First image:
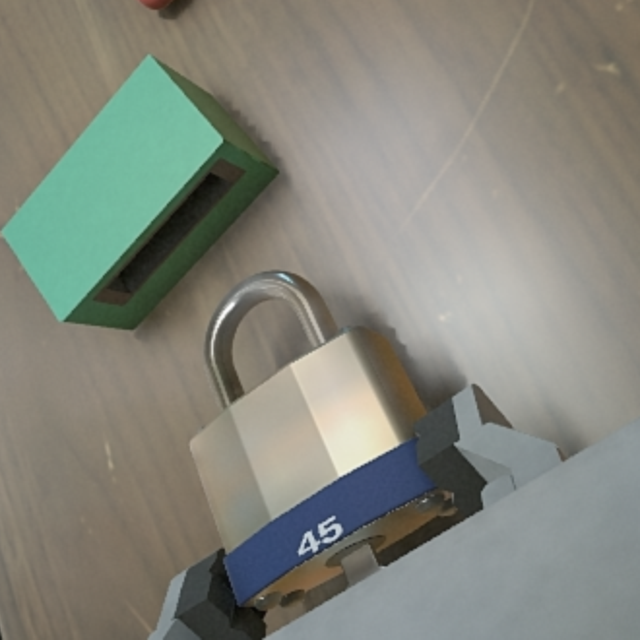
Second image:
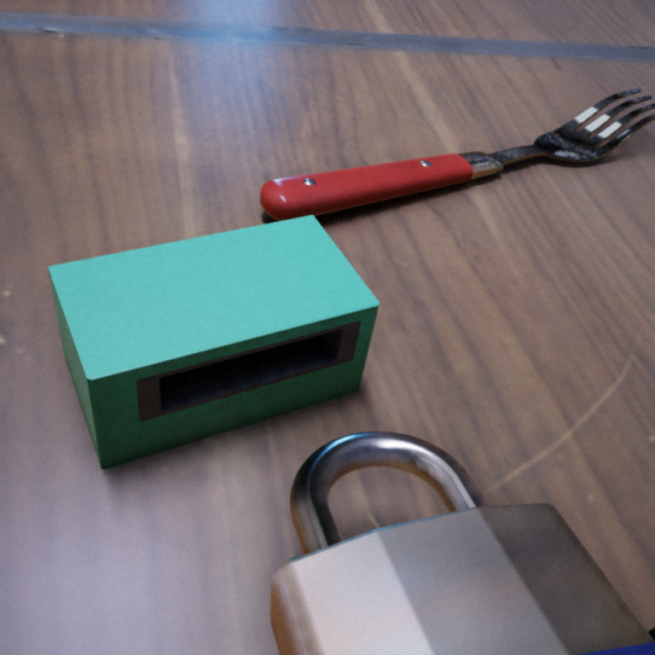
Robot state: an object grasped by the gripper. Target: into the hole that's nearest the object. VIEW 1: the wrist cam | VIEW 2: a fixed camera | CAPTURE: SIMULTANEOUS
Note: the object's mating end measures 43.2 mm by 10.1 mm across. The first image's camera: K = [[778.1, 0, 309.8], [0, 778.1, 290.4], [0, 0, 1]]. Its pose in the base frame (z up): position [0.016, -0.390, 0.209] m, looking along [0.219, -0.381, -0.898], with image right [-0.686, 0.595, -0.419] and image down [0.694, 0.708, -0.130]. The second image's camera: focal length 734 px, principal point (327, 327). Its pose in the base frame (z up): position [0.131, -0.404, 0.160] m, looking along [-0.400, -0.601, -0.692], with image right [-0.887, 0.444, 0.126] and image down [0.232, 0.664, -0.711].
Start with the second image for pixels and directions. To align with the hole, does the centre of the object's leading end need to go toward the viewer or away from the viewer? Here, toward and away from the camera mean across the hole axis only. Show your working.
The second image: leading end at (354, 438), hole at (254, 369)
The first image: leading end at (240, 284), hole at (169, 235)
Let g be the gap along the axis, d the offset away from the second image's camera, and s the offset to the right in the second image
s ≈ 11.1 mm
In the second image it looks 22.5 mm out along the axis: 0.8 g + 0.6 d - 0.02 s = 22.5
In the first image it looks 6.8 mm across the axis (right is positive): 0.7 d + 0.72 s = 6.8
Solving: g = 29.7 mm, d = -1.7 mm
So: away
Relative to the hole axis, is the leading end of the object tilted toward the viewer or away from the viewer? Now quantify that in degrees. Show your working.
If it were straight, the object would be seen about 61° from end-on
It's seen about 47° from end-on
Its back end leans 61 - 47 = 14° toward the viewer, so its leading end points away from the viewer
So: 14° away
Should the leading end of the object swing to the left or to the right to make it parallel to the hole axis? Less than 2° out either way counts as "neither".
left
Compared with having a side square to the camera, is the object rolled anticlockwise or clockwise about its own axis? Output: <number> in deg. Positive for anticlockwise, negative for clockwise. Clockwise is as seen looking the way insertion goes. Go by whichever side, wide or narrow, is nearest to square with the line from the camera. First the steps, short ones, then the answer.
Across its leading end, its midline runs from (321, 444) to (386, 432)
Square to the camera, that would run from (323, 454) to (385, 423)
So it's rolled about 23° clockwise
So: -23
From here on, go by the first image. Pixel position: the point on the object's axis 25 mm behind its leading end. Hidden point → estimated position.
(275, 365)
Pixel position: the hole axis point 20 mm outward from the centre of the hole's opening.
(208, 286)
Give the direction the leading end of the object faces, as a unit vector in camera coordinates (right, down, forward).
[-0.38, -0.78, 0.50]
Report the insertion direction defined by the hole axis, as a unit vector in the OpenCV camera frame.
[-0.59, -0.71, 0.38]
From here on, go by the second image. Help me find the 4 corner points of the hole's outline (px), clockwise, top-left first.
(159, 378), (342, 328), (336, 361), (161, 412)
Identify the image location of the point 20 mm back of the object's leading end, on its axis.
(390, 510)
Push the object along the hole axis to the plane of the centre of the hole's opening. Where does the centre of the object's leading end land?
(294, 341)
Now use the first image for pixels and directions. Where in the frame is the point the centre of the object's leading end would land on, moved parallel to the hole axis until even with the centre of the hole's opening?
(178, 206)
